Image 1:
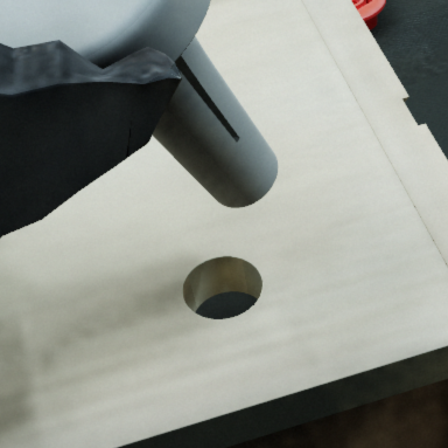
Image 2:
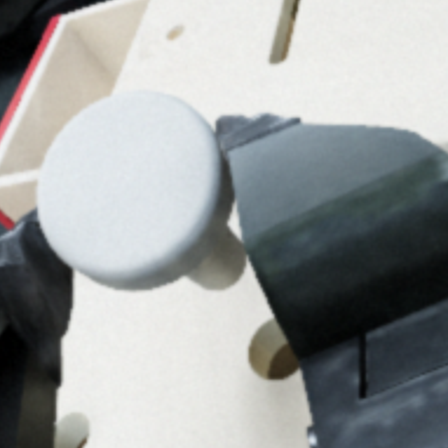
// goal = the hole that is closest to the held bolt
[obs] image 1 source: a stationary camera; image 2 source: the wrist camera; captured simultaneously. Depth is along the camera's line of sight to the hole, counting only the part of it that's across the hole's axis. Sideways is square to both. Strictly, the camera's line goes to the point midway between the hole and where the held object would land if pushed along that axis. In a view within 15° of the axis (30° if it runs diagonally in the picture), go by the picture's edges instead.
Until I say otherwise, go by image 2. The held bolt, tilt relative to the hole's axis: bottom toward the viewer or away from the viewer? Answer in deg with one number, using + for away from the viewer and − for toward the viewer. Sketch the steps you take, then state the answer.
If it were straight, the held bolt would be seen about 44° from end-on
It's seen about 22° from end-on
Its tail end leans 44 - 22 = 22° toward the viewer, so its bottom points away from the viewer
=> 22
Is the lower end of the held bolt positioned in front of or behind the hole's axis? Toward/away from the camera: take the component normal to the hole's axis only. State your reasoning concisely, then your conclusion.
Image 2: bottom at (218, 261), hole at (279, 346)
Image 1: bottom at (244, 175), hole at (222, 287)
Let g be the gap along the axis, d the offset away from image 2's camera, and s the offset to the right in image 2
s ≈ 2.1 mm
In image 2 it looks 22.7 mm out along the axis: 0.6 g + 0.8 d - 0.01 s = 22.7
In image 1 it looks 8.3 mm across the axis (right is positive): 0.87 d + 0.5 s = 8.3
Solving: g = 26.8 mm, d = 8.3 mm
=> Behind
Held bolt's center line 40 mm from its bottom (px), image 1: (131, 39)
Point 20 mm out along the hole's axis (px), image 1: (208, 219)
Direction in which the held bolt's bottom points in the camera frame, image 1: [0.40, 0.37, 0.84]
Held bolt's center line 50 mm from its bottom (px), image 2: (135, 187)
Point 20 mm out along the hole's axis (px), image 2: (242, 304)
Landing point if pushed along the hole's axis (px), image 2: (267, 319)
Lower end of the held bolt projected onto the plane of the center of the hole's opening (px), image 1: (260, 270)
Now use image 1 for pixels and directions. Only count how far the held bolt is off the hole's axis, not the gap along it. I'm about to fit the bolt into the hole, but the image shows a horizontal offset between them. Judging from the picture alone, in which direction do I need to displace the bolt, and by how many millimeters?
Left, 8.2 mm.
